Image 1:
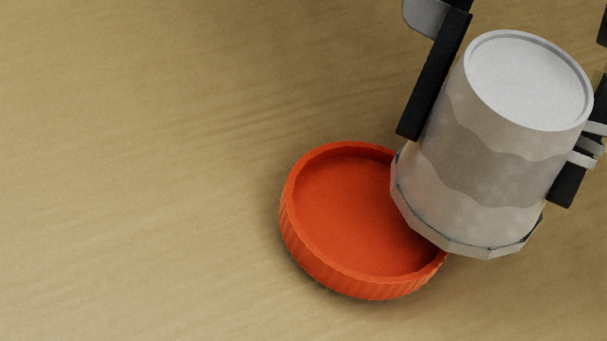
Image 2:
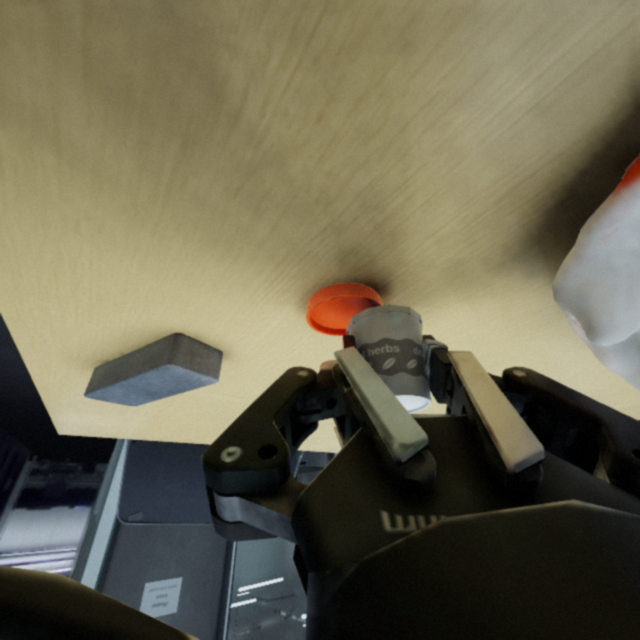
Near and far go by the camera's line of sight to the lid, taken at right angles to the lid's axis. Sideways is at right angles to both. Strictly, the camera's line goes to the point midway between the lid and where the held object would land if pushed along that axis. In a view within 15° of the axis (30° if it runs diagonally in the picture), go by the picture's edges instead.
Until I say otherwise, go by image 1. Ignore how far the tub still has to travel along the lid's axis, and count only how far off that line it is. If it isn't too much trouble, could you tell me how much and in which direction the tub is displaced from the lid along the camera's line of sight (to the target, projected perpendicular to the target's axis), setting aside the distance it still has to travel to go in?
11.2 mm away from the camera

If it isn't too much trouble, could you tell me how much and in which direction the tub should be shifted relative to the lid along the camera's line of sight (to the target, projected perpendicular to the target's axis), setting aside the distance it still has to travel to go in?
11.2 mm toward the camera

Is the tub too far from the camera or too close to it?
Too far from the camera, by 11.2 mm.

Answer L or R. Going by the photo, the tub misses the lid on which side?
R
